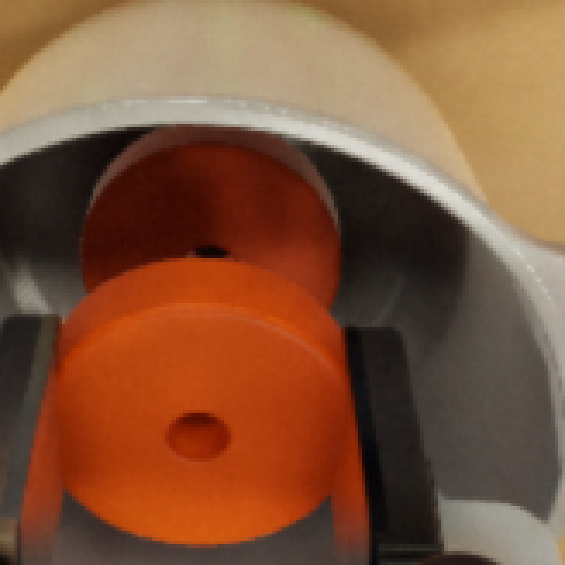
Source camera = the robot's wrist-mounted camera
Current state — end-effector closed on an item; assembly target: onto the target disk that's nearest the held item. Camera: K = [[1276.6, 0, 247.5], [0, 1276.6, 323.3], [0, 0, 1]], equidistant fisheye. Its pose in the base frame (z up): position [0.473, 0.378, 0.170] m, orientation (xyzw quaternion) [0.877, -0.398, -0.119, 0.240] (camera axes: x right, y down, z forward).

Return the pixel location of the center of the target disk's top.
(209, 266)
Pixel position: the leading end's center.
(200, 382)
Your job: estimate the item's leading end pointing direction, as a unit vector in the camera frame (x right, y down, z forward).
[-0.01, -0.59, 0.81]
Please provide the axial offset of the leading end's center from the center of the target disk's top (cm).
2.87
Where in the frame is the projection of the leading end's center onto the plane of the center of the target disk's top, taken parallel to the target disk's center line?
(210, 268)
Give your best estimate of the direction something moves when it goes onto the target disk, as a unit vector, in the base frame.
[0.00, 0.00, -1.00]
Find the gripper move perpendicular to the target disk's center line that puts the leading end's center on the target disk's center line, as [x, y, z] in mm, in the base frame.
[0.1, 0.2, 0.0]
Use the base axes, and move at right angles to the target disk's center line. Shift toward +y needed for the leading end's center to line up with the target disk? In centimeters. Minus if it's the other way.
0.02
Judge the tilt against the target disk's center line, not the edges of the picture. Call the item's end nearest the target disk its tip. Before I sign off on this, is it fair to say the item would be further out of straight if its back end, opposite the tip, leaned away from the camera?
Yes
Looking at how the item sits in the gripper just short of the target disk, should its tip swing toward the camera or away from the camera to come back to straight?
Its tip should swing 5° away from the camera.
